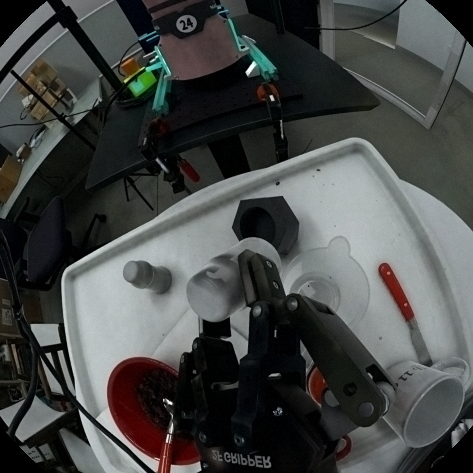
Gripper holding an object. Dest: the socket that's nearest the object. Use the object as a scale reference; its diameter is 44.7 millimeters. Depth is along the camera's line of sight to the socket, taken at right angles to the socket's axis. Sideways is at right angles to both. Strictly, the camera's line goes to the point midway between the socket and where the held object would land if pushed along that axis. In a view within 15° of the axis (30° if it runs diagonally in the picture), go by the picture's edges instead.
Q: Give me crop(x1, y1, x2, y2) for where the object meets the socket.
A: crop(90, 140, 340, 390)
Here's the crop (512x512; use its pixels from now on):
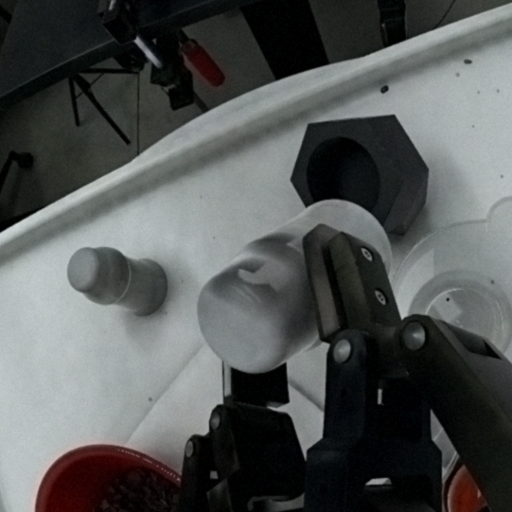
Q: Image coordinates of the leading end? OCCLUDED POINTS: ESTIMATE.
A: [339, 253]
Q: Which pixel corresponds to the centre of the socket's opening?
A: [341, 180]
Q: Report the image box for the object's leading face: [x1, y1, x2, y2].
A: [290, 198, 392, 304]
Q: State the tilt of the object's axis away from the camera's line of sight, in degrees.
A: 30.1
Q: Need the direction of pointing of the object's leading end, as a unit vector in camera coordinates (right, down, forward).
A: [0.48, -0.19, 0.86]
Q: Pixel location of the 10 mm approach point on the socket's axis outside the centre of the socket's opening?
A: [330, 184]
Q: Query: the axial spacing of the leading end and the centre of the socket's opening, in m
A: 0.048
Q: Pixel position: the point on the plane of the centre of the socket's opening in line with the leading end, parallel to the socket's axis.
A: [393, 221]
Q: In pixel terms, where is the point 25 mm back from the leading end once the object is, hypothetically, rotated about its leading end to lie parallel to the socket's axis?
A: [300, 275]
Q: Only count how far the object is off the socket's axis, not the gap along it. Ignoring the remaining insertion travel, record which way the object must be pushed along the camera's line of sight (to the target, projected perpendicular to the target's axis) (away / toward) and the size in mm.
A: Away, 18 mm
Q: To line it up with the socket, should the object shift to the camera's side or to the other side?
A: the other side
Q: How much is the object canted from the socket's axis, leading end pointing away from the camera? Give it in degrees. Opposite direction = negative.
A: 10.3
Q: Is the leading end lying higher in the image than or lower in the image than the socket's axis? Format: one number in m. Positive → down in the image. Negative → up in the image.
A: 0.030
